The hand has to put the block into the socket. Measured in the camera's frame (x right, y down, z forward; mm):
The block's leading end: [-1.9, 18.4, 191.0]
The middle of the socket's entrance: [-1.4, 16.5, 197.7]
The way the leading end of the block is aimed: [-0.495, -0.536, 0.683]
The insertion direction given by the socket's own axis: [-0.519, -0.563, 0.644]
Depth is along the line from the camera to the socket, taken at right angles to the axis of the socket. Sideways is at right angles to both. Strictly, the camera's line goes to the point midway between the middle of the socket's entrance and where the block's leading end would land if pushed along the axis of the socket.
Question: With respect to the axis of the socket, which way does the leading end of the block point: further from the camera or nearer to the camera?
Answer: Further
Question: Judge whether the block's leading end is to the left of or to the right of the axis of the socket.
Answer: Left
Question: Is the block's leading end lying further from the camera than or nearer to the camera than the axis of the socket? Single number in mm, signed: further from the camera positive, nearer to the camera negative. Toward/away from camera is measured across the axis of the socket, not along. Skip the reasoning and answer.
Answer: -4.3
